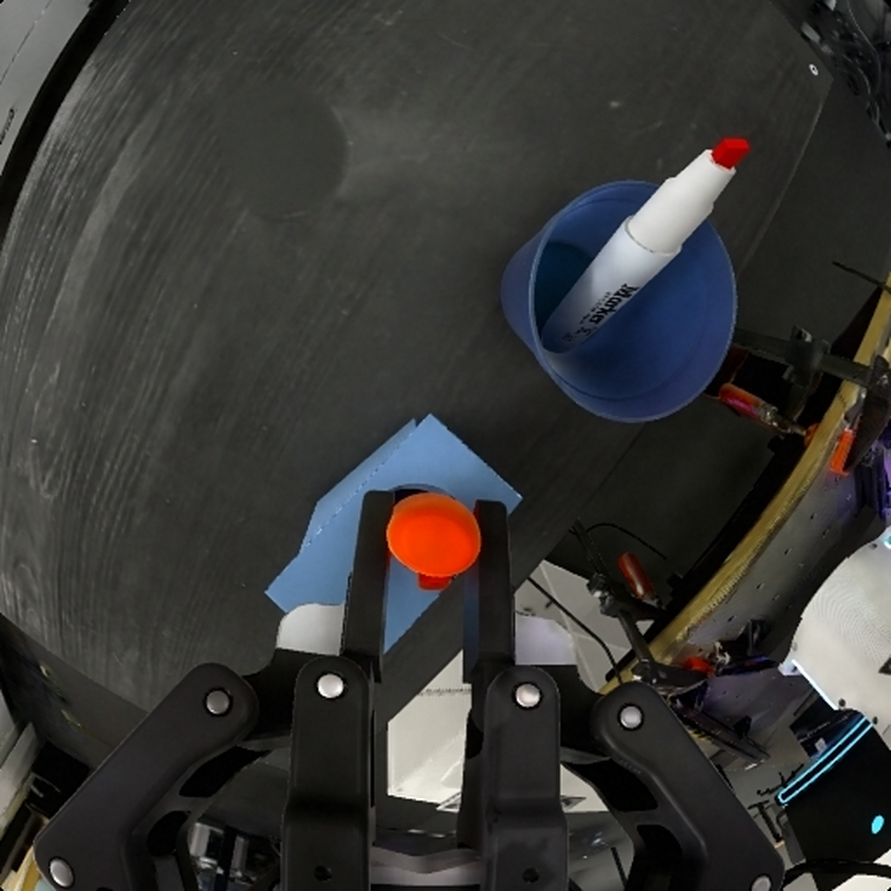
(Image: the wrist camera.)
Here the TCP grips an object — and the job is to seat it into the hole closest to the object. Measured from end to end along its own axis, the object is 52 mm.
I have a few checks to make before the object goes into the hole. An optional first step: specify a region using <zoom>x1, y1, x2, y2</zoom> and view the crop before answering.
<zoom>320, 430, 510, 620</zoom>
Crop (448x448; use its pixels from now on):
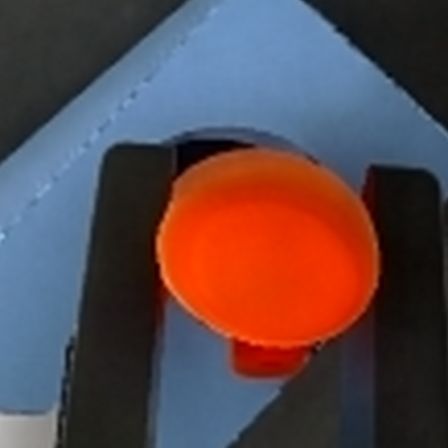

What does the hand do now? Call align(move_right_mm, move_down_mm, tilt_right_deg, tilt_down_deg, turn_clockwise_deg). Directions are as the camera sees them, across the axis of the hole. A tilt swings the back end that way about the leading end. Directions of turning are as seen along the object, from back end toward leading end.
align(-3.2, -0.8, 5, -3, 0)
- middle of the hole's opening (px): [226, 215]
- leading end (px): [253, 222]
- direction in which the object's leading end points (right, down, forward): [-0.08, 0.10, 0.99]
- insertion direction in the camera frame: [-0.16, 0.15, 0.98]

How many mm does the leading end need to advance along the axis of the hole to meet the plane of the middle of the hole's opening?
Can't tell exactly from nearly end-on: about 0 to 8 mm. A side view would help.
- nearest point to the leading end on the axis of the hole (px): [227, 216]
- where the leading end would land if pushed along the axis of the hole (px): [252, 221]
